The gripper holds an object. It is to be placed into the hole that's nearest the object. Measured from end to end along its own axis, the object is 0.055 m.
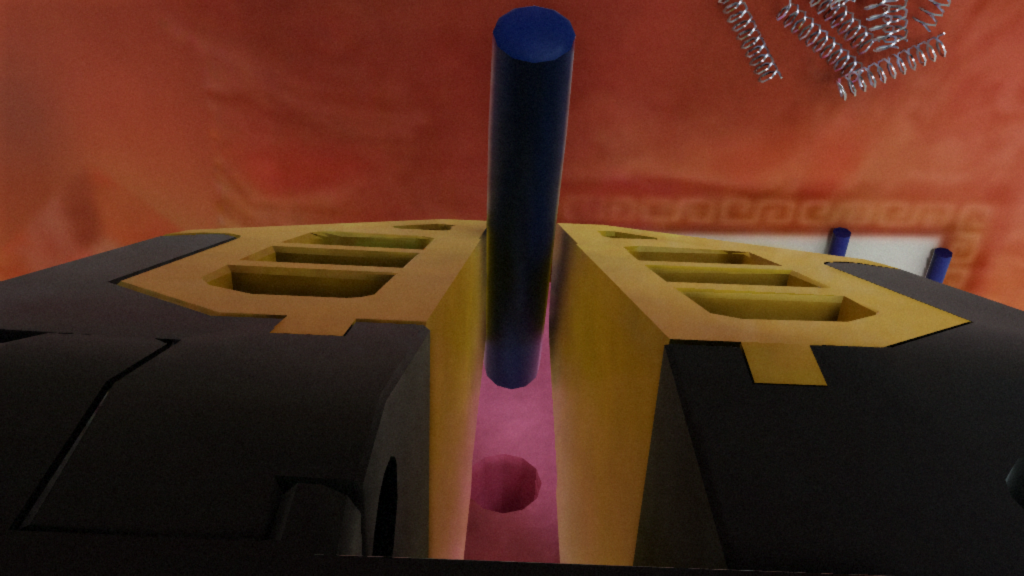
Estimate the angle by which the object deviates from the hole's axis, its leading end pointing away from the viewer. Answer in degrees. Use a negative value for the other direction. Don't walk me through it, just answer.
17.7
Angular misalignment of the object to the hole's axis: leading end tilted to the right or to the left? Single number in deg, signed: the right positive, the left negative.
-0.7
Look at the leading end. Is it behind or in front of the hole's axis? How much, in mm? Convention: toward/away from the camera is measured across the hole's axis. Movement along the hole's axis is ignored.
0 mm
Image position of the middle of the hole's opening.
[503, 482]
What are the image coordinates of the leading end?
[511, 366]
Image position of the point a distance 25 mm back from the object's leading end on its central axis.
[519, 249]
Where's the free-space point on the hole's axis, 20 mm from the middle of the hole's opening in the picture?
[507, 379]
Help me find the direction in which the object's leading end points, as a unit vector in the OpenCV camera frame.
[-0.03, 0.55, 0.83]
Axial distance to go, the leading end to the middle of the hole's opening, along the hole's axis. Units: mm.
23 mm
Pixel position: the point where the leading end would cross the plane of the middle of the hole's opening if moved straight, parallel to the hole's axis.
[506, 484]
